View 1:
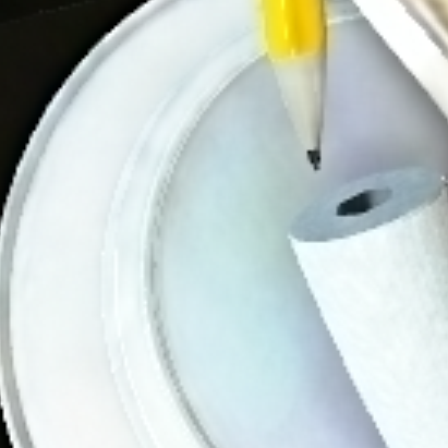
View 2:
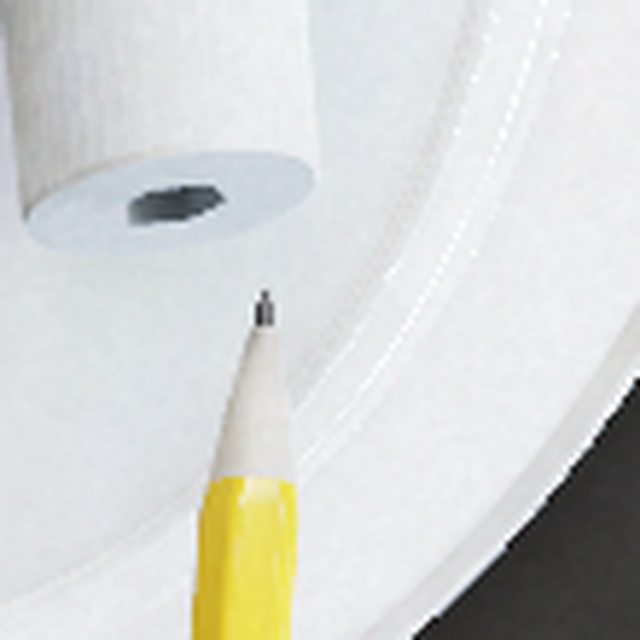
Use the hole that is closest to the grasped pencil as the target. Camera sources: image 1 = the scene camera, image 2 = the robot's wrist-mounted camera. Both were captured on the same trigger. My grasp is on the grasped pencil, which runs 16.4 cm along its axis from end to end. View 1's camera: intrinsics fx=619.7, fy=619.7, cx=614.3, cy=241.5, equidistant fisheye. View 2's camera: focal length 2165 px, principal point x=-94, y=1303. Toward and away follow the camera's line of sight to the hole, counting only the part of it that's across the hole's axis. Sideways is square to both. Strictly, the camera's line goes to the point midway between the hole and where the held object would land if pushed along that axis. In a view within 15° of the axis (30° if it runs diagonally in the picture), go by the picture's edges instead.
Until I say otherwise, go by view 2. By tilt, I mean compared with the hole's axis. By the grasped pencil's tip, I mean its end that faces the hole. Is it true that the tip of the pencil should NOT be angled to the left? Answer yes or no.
no

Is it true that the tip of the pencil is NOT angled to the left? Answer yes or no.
yes
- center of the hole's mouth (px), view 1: x=364, y=201
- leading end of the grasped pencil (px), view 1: x=316, y=170
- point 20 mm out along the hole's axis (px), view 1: x=317, y=51
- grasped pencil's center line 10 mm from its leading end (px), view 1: x=303, y=85
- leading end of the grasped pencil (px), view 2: x=266, y=290
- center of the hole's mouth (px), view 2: x=169, y=206
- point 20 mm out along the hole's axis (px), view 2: x=196, y=492
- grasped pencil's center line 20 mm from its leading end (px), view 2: x=244, y=579
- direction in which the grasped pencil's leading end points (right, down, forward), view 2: [0.05, -0.98, -0.17]
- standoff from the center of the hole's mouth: 7.2 mm
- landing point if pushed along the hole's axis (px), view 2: x=257, y=183
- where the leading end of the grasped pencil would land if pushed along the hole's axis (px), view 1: x=336, y=225

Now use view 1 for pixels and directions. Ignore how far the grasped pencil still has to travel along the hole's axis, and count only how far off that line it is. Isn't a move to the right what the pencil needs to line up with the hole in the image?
Yes

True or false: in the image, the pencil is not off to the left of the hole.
False

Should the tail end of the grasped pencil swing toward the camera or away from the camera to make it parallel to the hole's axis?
toward
